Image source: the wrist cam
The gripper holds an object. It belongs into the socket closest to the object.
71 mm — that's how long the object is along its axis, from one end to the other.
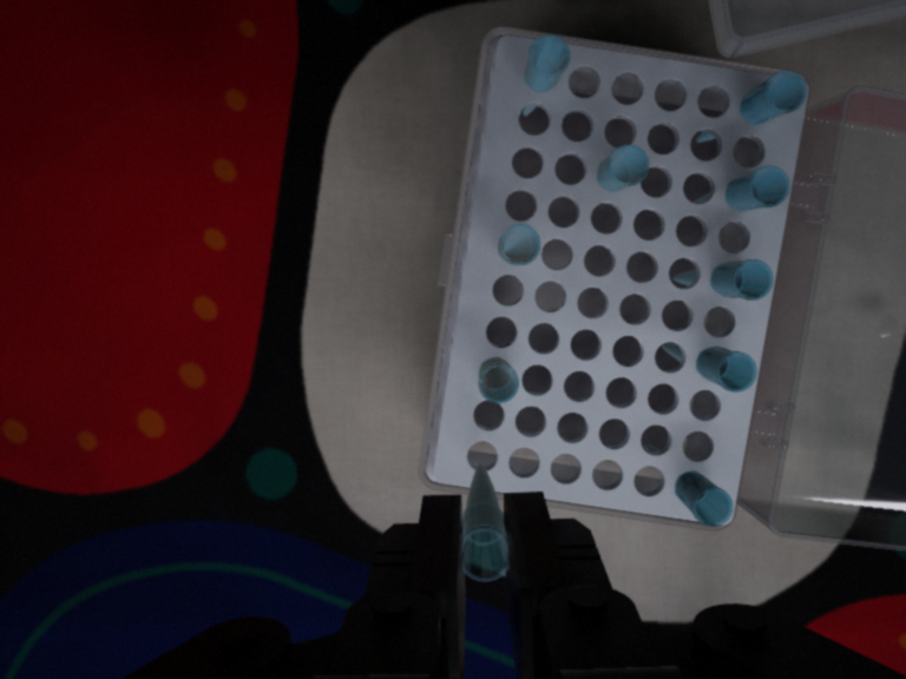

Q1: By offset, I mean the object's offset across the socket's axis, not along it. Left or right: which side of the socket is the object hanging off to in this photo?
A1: left

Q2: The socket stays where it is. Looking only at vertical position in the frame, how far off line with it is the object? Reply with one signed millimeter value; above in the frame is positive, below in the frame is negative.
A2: -1.8 mm

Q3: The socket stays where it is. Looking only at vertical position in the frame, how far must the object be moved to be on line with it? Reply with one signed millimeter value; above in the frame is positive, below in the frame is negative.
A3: +1.8 mm
